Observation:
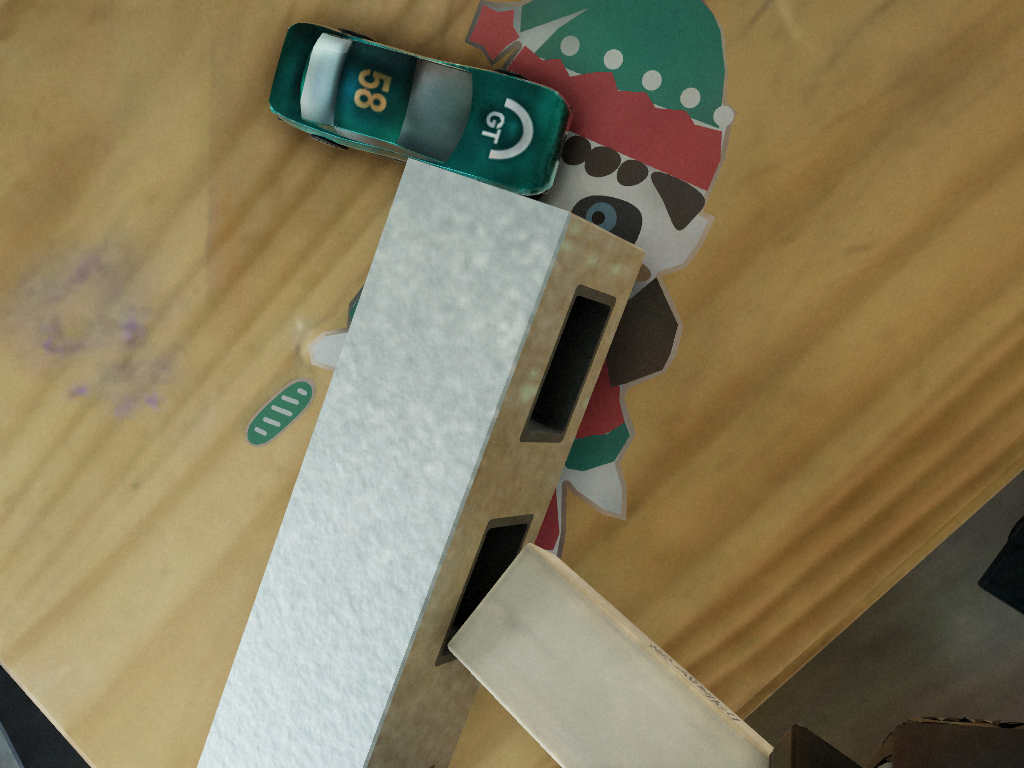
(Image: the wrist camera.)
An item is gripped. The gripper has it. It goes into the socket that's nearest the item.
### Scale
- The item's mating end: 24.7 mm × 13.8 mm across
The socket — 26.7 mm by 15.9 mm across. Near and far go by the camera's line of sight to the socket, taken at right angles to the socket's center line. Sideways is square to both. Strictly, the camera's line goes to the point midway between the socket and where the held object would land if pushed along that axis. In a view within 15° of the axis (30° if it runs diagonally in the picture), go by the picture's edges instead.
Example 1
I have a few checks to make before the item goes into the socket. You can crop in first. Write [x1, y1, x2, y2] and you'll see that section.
[390, 298, 860, 768]
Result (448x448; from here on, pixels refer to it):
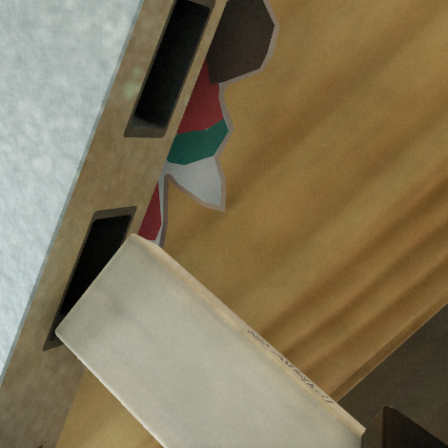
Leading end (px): [106, 286]
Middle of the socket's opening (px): [91, 276]
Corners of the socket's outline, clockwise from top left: [94, 219], [132, 214], [88, 328], [47, 342]
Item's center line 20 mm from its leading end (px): [177, 354]
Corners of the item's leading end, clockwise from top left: [131, 230], [157, 243], [82, 338], [51, 331]
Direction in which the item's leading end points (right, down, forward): [-0.67, -0.52, 0.52]
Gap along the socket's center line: 5.1 mm
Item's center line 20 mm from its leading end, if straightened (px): [190, 336]
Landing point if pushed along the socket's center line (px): [86, 274]
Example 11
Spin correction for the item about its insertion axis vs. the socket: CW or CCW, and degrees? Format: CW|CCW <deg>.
CCW 16
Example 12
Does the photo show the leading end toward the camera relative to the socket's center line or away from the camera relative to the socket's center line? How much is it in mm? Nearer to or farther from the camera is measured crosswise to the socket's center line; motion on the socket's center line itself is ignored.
2.7 mm toward
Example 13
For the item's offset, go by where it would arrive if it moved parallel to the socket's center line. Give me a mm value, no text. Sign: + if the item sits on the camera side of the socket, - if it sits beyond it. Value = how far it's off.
2.7
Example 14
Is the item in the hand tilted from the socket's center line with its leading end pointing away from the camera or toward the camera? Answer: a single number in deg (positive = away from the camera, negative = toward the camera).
1
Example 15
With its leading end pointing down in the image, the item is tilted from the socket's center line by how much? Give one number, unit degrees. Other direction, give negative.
-12
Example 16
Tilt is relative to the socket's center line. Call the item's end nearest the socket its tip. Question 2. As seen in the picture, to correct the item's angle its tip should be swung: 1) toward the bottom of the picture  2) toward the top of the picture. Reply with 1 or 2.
1
